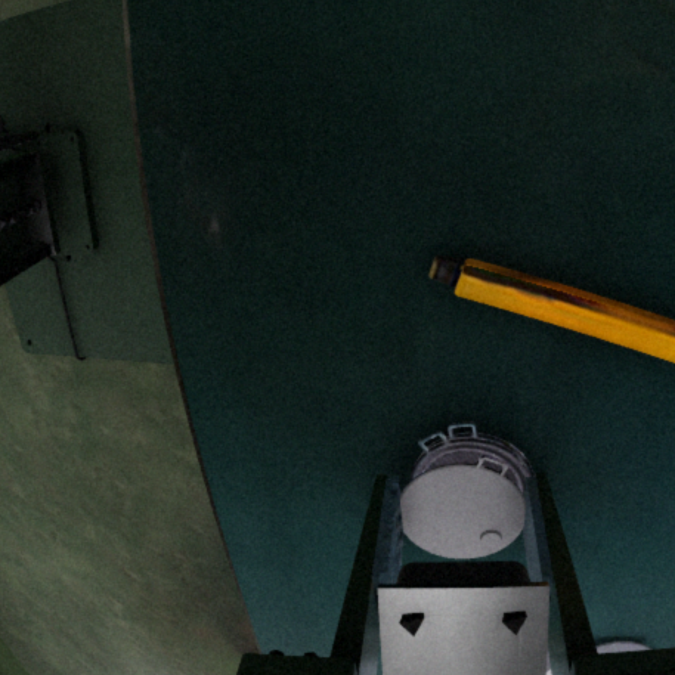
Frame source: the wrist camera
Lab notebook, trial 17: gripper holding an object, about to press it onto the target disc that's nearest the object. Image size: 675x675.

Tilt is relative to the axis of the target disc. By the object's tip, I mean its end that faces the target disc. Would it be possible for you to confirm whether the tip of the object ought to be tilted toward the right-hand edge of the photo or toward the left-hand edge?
It ought to be tilted toward the right-hand edge.
